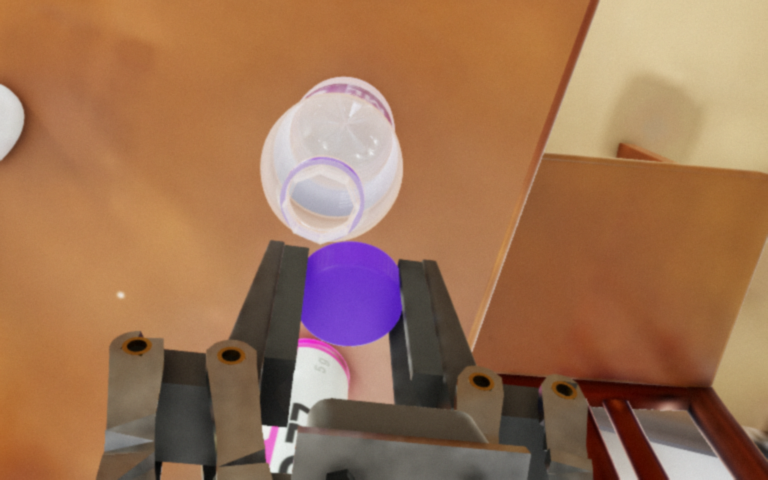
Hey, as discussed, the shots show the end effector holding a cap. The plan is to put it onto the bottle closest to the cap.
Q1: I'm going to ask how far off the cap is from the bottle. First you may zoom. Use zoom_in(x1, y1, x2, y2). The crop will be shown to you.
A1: zoom_in(200, 80, 510, 390)
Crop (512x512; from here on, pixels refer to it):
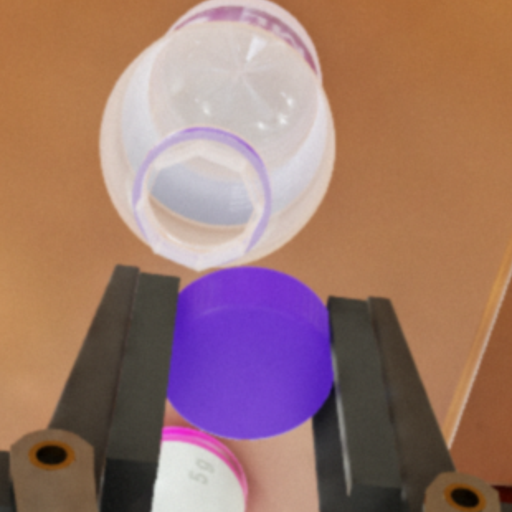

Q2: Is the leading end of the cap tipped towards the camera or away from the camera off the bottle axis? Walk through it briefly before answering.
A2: If it were straight, the cap would be seen about 22° from end-on
It's seen about 37° from end-on
Its tail end leans 37 - 22 = 15° away from the camera, so its leading end points towards the camera
Answer: Towards

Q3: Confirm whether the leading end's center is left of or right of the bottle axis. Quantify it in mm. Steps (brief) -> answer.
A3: Leading end at (247, 337), bottle at (198, 211)
Gap along the axis ≈ 34.2 mm
Pushed straight on, it lands at (252, 280)
Its miss has a component of 65.6 px right
Scale that way ≈ 4.6 px/mm
Offset = 65.6 / 4.6 = 14.3 mm
Answer: Right, 14.3 mm

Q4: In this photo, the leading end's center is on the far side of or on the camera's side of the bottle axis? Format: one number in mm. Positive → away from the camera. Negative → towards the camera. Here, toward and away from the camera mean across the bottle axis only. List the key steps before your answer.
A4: Leading end at (247, 337), bottle at (198, 211)
Gap along the axis ≈ 34.2 mm
Pushed straight on, it lands at (252, 280)
Its miss has a component of 58.3 px away from the camera
Scale that way ≈ 4.39 px/mm
Offset = 58.3 / 4.39 = 13.3 mm
Answer: +13.3

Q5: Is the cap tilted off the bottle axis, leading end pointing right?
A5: No
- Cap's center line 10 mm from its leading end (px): (246, 371)
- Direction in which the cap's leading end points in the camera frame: [-0.03, -0.54, 0.84]
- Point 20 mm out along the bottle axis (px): (191, 237)
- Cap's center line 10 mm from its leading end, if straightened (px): (245, 358)
